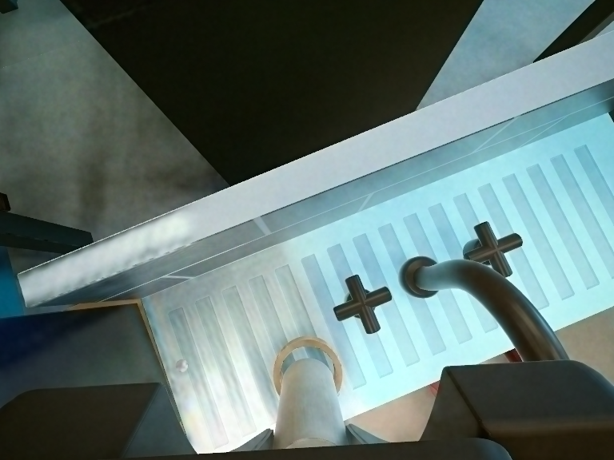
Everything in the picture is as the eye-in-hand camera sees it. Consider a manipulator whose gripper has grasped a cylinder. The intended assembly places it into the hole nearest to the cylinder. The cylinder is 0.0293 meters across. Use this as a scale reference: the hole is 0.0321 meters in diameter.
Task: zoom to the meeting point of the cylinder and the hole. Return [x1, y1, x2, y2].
[230, 280, 410, 460]
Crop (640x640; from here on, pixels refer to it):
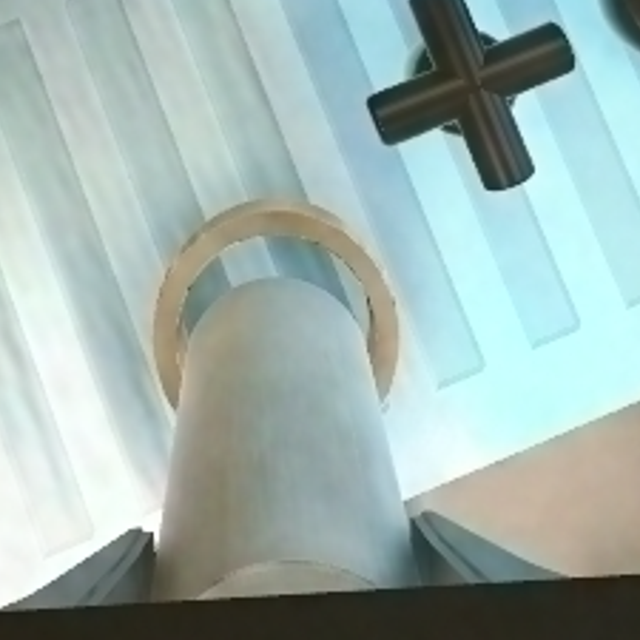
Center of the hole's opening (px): (276, 337)
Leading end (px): (276, 369)
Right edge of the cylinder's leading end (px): (368, 368)
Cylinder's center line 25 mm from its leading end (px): (279, 435)
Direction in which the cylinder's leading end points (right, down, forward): [-0.01, 0.05, 1.00]
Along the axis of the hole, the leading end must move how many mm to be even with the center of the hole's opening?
Hard to tell from nearly end-on: probably 0 to 18 mm. A look from the side would settle it.
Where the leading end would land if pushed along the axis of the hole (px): (276, 360)
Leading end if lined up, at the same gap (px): (276, 345)
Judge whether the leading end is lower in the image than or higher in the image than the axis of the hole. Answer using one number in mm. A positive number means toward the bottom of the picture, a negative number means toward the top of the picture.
3.6
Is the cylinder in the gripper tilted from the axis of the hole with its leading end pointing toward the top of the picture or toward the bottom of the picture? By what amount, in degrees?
6 degrees up
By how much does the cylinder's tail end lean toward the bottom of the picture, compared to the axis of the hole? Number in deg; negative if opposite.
6
